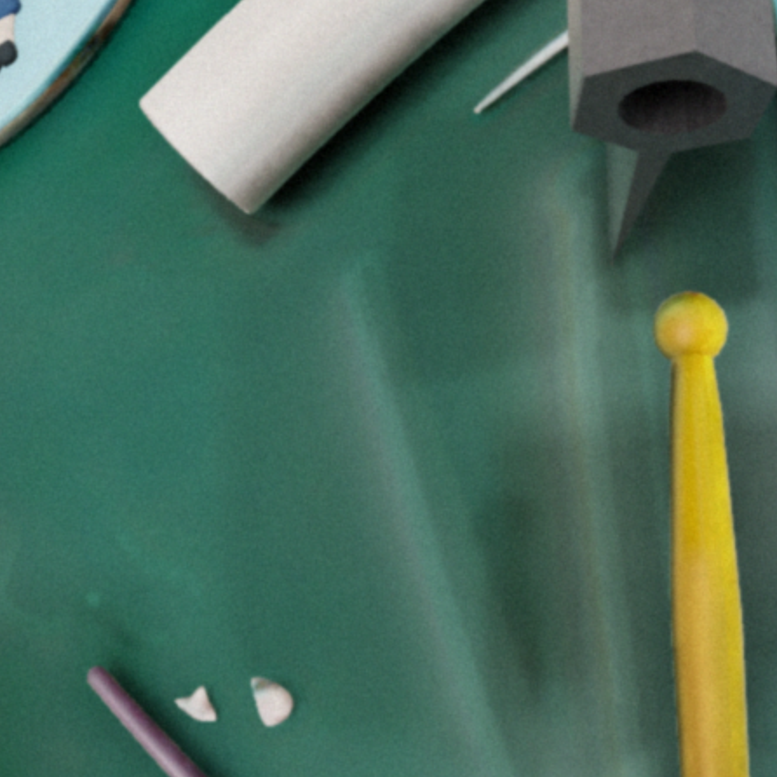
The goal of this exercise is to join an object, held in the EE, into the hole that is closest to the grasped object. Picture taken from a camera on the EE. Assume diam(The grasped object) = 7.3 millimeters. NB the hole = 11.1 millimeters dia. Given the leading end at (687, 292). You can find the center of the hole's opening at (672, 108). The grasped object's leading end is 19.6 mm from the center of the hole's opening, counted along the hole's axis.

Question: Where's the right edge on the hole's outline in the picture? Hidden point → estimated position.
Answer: (728, 104)
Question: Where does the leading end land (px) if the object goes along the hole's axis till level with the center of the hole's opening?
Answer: (675, 115)
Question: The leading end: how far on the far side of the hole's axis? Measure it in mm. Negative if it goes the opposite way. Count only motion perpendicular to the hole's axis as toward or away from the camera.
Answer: 1.6
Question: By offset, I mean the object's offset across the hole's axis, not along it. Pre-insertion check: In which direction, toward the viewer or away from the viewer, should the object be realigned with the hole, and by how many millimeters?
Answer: Toward the viewer, 1.6 mm
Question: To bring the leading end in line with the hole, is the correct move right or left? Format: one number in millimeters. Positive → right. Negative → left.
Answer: -0.2
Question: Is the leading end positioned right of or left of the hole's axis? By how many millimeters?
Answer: Right, 0.2 mm
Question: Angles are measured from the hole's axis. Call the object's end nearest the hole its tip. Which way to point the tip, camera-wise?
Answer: Away from the camera.
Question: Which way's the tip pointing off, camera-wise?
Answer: Toward the camera.
